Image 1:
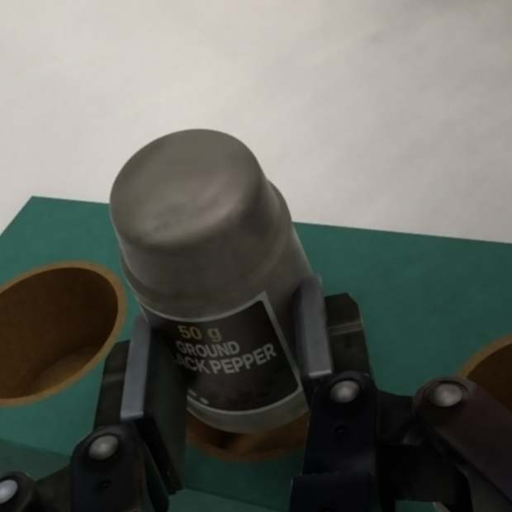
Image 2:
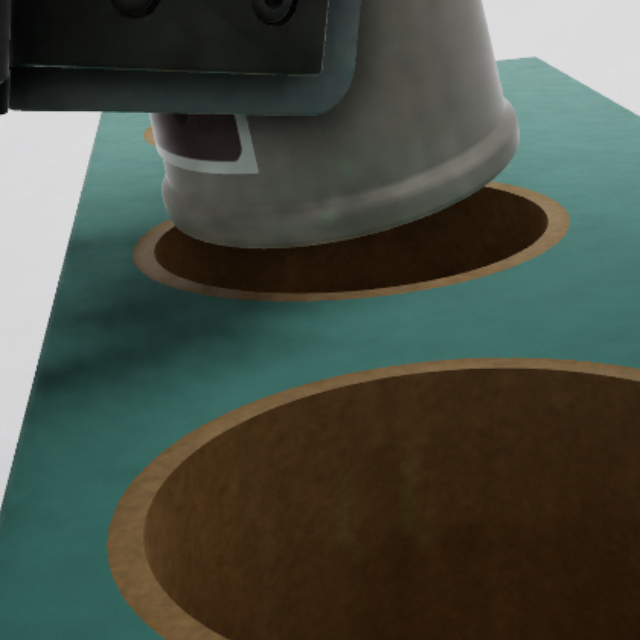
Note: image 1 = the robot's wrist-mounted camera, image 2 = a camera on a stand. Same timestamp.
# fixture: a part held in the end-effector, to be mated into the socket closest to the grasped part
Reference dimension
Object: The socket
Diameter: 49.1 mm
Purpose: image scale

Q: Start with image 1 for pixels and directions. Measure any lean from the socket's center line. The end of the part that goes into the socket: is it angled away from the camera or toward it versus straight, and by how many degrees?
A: Away from the camera, 9°
